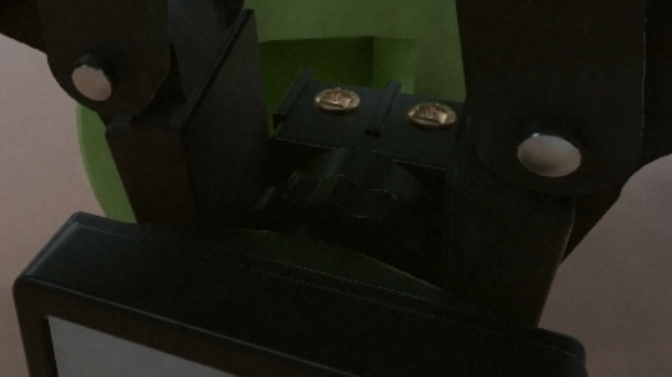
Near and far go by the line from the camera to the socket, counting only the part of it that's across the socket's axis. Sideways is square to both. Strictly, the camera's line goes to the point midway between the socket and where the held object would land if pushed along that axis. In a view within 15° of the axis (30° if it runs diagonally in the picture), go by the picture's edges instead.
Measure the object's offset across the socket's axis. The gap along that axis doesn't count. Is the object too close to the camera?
No.
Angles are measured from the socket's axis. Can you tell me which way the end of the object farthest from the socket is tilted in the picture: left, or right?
Left
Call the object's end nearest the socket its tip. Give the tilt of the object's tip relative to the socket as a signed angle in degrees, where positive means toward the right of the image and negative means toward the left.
+27°
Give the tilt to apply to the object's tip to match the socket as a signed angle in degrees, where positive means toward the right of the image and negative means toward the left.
-27°
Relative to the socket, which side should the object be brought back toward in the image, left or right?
Left
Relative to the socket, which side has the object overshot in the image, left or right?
Right
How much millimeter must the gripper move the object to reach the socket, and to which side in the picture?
7.4 mm to the left
